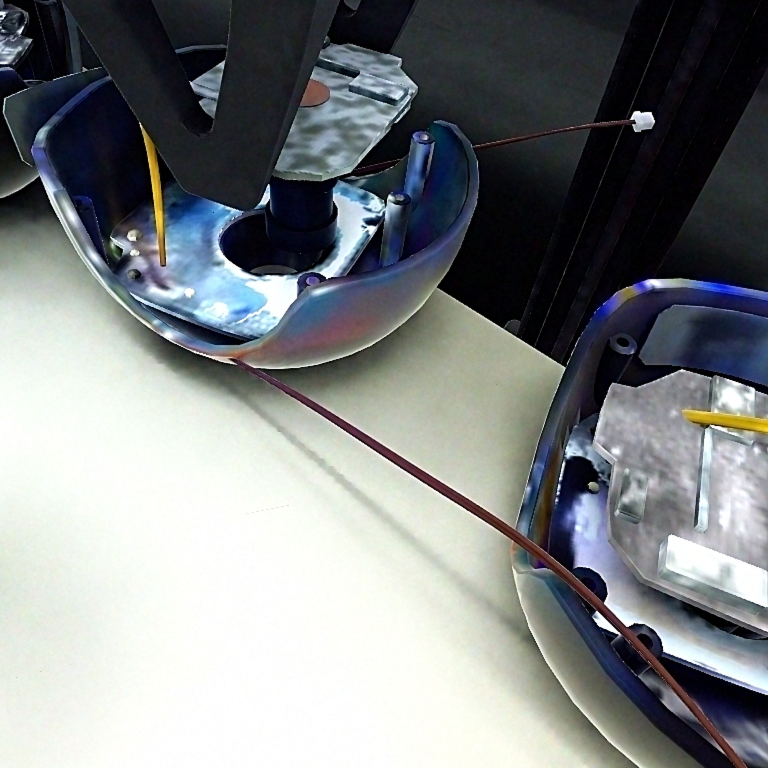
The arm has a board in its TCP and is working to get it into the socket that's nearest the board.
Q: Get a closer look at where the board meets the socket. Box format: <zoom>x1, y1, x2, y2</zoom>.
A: <zoom>170, 80, 460, 370</zoom>
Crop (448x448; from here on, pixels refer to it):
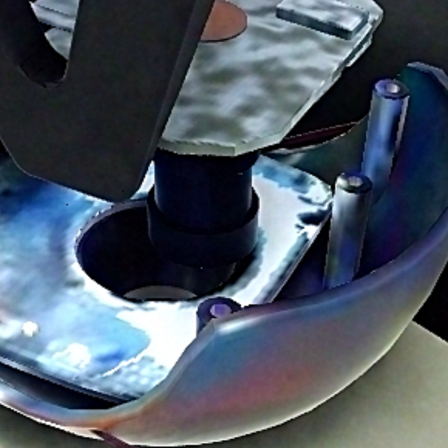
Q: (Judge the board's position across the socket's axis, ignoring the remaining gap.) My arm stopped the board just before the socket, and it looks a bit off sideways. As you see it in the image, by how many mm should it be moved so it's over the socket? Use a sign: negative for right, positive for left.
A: +6.5 mm
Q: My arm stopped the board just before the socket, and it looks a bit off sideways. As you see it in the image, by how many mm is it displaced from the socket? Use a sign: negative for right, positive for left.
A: -6.5 mm
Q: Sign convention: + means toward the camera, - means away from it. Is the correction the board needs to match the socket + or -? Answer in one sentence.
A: The correction is +.
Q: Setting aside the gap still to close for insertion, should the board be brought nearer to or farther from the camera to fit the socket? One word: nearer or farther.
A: nearer
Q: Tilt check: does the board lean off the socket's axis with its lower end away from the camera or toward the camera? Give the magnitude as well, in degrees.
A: 1 degree away
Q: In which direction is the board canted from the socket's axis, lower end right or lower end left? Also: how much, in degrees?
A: 1 degree right
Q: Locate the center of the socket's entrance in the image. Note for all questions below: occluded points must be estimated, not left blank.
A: (159, 247)
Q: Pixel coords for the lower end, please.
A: (203, 235)
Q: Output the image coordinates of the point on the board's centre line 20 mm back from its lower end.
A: (203, 115)
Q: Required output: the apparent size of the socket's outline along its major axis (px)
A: 164
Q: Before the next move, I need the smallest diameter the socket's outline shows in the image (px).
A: 102
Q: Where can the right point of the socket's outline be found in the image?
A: (240, 249)
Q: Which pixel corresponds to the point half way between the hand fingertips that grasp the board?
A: (183, 86)
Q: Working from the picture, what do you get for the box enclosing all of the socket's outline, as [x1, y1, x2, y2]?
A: [76, 198, 240, 300]
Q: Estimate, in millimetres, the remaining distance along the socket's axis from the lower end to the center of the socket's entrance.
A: 0.3 mm
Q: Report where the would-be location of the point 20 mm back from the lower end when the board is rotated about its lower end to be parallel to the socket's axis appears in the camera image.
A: (205, 114)
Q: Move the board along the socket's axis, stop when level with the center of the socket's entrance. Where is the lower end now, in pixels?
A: (203, 237)
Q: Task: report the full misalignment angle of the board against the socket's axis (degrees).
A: 1
